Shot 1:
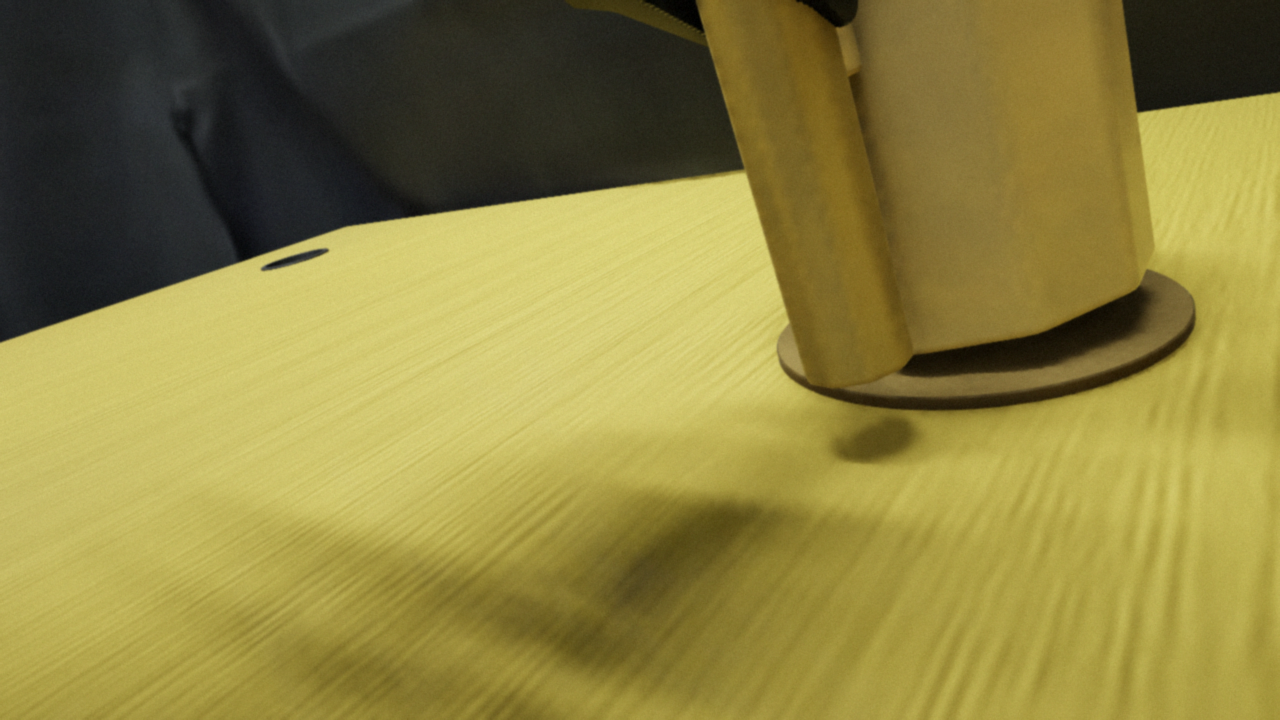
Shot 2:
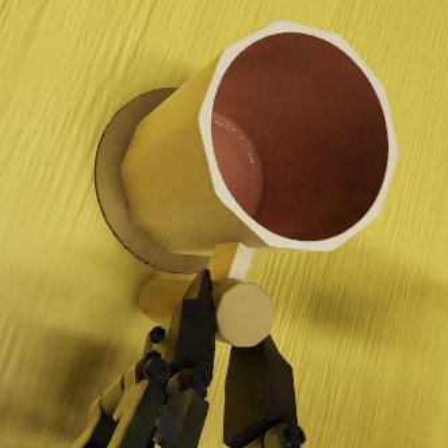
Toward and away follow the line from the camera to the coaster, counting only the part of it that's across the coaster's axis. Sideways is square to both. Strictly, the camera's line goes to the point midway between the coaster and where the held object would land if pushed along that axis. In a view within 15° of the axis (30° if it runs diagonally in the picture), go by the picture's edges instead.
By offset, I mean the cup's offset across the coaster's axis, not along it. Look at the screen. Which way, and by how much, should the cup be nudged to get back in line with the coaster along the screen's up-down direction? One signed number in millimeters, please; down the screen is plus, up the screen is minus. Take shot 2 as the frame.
-1.3 mm
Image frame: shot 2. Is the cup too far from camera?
Yes
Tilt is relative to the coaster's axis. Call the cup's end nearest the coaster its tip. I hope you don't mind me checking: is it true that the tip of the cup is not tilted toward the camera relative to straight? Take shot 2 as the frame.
Yes
